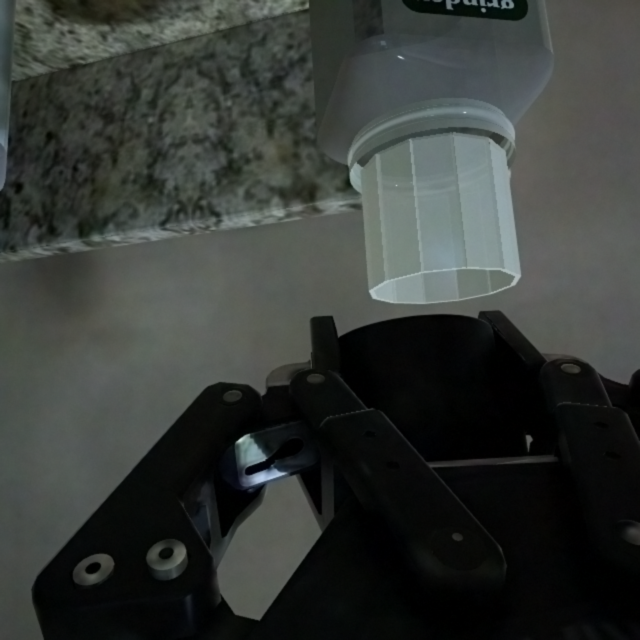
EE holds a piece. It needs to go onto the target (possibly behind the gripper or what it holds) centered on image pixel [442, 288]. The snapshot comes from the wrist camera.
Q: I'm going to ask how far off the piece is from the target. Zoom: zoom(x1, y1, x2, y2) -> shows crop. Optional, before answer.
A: zoom(230, 220, 560, 550)
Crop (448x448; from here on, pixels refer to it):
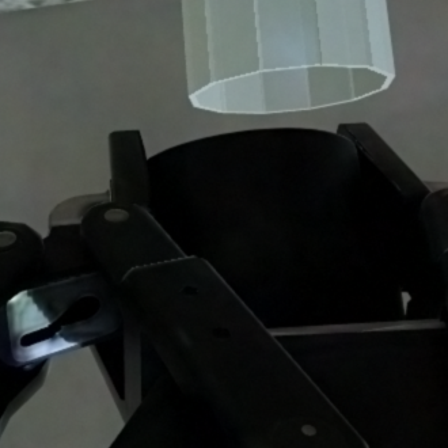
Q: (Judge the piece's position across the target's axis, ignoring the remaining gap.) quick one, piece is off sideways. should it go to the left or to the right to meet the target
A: to the right
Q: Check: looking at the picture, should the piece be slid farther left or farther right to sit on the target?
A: Farther right
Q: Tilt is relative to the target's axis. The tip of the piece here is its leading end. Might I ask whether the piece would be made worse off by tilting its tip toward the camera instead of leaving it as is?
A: No
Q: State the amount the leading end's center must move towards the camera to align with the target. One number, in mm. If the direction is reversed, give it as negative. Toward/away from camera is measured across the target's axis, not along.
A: +8.0
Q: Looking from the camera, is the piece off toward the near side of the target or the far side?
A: Far side
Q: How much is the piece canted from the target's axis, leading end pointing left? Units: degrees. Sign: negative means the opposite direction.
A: +3.3
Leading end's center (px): (243, 162)
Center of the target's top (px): (288, 92)
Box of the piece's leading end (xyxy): [135, 126, 355, 190]
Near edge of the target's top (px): (290, 66)
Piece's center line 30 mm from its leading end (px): (262, 304)
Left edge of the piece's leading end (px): (136, 177)
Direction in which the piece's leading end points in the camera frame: [-0.08, -0.95, 0.32]
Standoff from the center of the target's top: 12.7 mm
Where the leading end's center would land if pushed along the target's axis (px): (238, 105)
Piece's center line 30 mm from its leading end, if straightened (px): (254, 305)
